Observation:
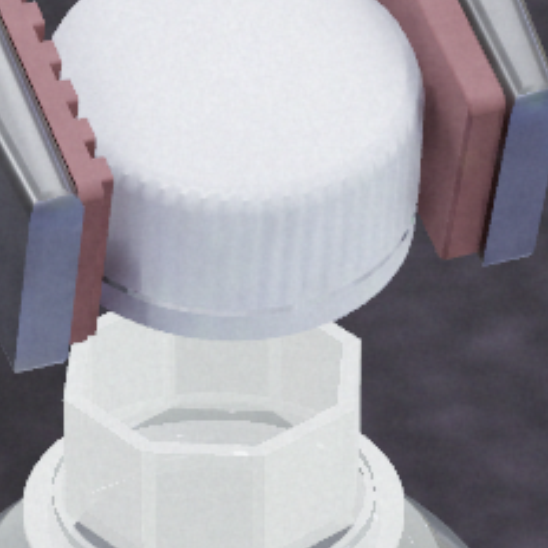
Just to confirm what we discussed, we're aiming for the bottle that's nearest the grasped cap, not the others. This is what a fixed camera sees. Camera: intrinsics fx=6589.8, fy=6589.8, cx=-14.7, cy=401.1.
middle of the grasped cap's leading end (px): x=225, y=207
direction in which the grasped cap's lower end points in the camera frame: [-0.02, 0.71, 0.71]
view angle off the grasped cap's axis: 46.6 degrees
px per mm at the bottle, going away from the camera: 7.2
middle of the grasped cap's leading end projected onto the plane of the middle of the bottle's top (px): x=225, y=354
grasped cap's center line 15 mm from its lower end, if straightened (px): x=224, y=48
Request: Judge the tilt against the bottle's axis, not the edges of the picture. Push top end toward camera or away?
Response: away
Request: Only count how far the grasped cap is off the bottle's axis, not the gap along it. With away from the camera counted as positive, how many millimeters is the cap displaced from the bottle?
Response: 2.1 mm
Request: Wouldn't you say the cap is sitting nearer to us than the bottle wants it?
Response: No
